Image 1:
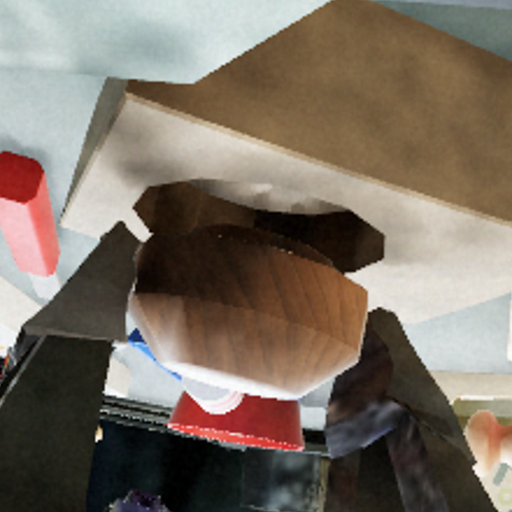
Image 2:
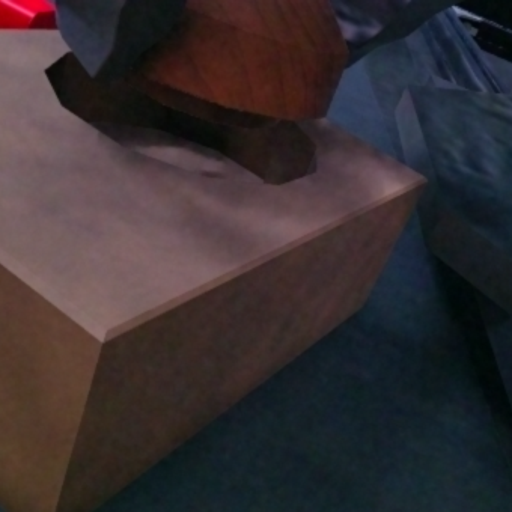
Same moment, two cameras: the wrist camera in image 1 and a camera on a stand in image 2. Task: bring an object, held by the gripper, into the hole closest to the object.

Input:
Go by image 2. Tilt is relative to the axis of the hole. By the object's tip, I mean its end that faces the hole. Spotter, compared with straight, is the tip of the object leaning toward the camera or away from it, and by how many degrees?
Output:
Toward the camera, 4°
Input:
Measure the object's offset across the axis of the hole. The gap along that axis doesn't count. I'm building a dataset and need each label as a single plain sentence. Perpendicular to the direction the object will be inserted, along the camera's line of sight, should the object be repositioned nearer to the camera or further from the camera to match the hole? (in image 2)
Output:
It should be repositioned further from the camera.
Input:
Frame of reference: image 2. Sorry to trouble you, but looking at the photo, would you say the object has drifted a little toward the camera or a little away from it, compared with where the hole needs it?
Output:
toward
